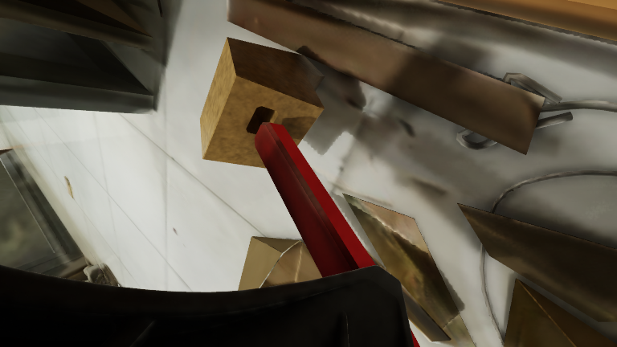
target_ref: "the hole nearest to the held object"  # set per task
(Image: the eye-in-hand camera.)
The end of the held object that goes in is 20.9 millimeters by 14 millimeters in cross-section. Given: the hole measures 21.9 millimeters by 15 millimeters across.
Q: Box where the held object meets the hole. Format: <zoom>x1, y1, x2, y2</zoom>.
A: <zoom>180, 60, 360, 240</zoom>
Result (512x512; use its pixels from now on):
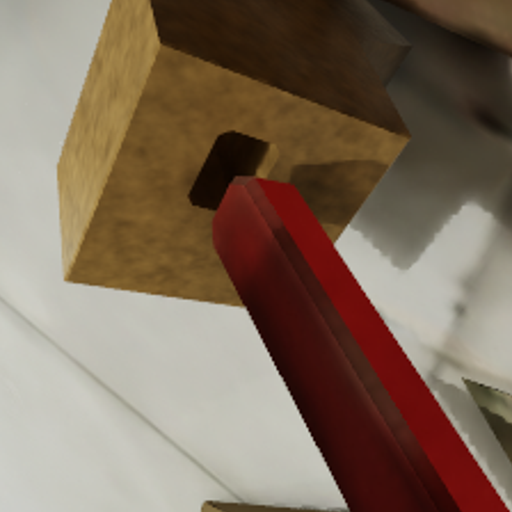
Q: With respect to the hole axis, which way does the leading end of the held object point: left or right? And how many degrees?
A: left, 9.5 degrees
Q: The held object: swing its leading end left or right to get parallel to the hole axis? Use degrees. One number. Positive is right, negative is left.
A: 9.5
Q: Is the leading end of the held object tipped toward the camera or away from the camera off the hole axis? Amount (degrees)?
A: toward, 1.2 degrees
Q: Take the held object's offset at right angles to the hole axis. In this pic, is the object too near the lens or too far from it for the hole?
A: Too far
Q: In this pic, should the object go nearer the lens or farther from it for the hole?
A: Nearer
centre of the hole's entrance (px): [233, 175]
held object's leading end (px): [244, 201]
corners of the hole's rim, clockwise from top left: [222, 127], [284, 147], [243, 217], [183, 203]
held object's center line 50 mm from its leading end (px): [342, 371]
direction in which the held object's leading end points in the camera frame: [-0.46, -0.73, 0.51]
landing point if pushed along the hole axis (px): [239, 184]
